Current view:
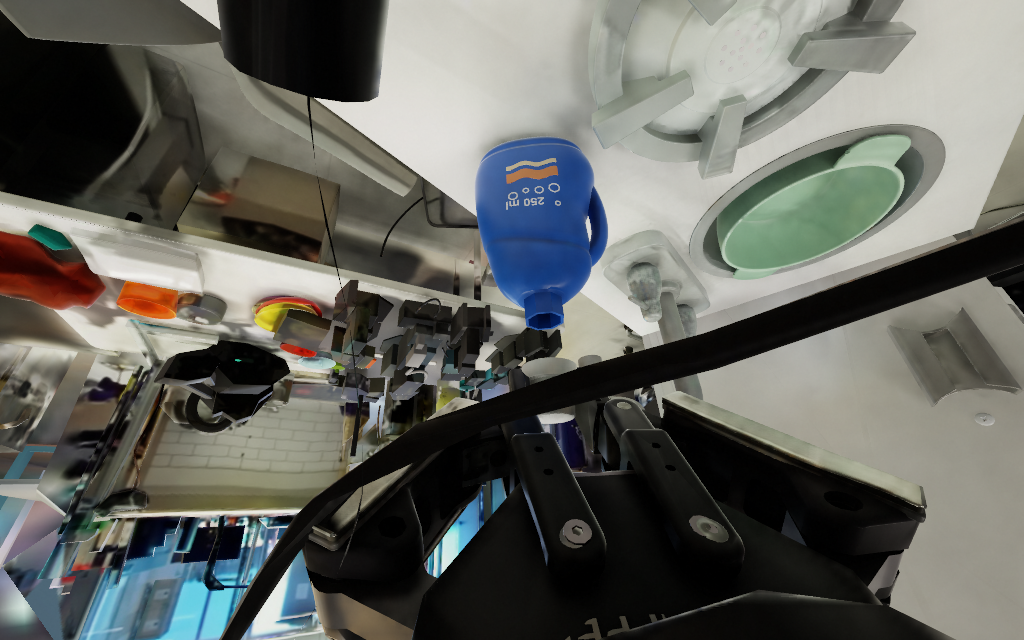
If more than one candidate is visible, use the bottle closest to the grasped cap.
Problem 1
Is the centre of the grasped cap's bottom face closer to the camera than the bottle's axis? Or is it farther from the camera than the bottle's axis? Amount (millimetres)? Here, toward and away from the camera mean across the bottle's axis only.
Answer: 2.3 mm closer
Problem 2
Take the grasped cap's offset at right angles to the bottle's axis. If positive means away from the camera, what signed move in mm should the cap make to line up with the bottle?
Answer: +2.3 mm
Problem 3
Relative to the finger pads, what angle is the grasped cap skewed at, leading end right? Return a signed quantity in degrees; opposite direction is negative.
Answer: 1
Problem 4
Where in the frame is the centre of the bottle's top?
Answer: (544, 321)
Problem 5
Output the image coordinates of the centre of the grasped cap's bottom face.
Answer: (548, 366)
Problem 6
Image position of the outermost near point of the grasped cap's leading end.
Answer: (547, 356)
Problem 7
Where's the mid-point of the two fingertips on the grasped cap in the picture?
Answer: (547, 385)
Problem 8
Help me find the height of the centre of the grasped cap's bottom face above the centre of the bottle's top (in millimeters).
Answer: 24.7
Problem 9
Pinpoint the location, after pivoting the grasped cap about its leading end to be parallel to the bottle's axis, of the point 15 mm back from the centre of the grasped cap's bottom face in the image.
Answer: (552, 399)
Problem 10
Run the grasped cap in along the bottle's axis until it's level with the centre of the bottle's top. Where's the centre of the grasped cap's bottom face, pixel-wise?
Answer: (543, 319)
